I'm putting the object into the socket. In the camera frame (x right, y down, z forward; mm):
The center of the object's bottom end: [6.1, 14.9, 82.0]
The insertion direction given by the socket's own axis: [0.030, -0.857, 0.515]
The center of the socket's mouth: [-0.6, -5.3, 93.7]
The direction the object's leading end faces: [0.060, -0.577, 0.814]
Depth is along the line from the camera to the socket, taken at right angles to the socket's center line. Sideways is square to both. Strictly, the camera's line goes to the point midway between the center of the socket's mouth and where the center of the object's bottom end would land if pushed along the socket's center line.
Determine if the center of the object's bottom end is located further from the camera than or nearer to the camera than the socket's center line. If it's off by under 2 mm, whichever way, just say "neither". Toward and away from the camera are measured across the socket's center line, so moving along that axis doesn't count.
neither
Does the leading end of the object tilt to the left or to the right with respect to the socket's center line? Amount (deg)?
1 degree right
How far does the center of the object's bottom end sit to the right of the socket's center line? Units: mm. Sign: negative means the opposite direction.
7
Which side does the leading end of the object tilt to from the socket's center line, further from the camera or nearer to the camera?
Further
